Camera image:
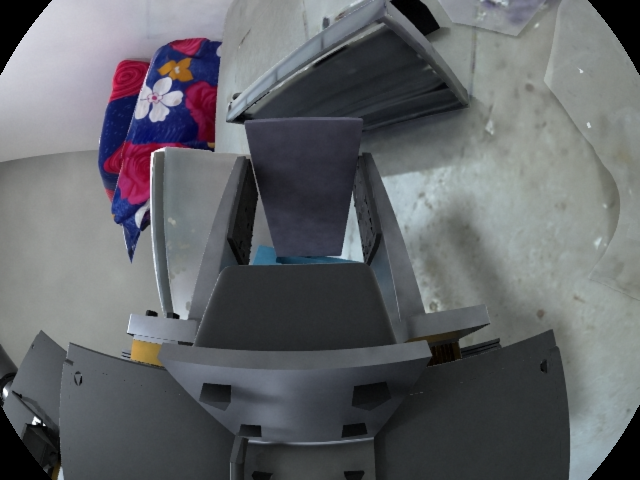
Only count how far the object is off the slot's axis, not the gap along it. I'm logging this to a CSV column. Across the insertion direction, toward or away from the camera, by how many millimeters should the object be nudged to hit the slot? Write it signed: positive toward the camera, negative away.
5.2
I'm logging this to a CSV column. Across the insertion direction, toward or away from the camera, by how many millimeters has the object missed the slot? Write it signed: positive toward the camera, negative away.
-5.2
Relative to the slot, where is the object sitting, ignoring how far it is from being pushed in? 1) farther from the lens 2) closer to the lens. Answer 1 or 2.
1
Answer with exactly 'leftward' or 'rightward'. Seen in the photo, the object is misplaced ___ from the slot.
leftward
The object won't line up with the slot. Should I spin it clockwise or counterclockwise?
Spin it 12° clockwise.
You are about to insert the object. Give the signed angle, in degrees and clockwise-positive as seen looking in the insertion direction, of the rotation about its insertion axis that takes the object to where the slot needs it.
+12°
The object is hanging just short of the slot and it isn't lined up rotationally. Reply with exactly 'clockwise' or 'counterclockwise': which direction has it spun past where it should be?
counterclockwise
